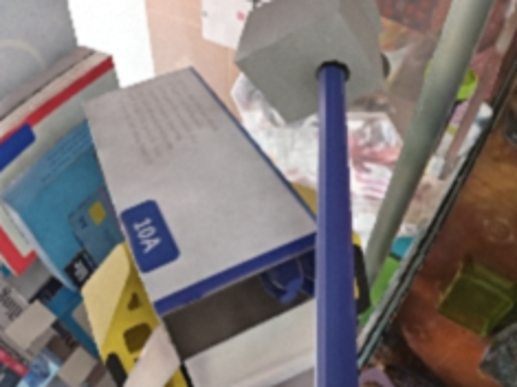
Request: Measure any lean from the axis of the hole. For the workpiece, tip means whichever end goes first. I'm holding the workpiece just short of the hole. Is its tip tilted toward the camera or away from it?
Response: Toward the camera.
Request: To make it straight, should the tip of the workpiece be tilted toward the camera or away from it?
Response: The tip should be tilted 6.4° away from the camera.
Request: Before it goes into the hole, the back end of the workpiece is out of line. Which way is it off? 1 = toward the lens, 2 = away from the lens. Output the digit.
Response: 2
